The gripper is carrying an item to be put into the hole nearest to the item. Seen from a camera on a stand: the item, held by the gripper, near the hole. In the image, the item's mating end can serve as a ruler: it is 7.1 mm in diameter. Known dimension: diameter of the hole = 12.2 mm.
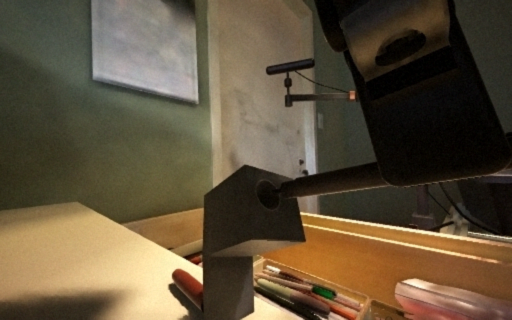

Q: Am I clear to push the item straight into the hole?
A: No. Swing the item's rear end 15° toward the top of the picture and 3° nearer to the camera, pivoting on its leading end. Then push it straight in.
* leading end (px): (271, 192)
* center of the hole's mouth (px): (268, 194)
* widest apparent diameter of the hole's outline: 31 px
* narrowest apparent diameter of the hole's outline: 20 px
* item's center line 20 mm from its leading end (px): (319, 184)
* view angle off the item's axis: 54°
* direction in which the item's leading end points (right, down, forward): [-0.75, 0.23, 0.62]
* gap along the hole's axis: 2 mm
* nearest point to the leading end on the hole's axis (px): (271, 193)
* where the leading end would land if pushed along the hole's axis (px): (268, 193)
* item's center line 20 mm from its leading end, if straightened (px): (311, 170)
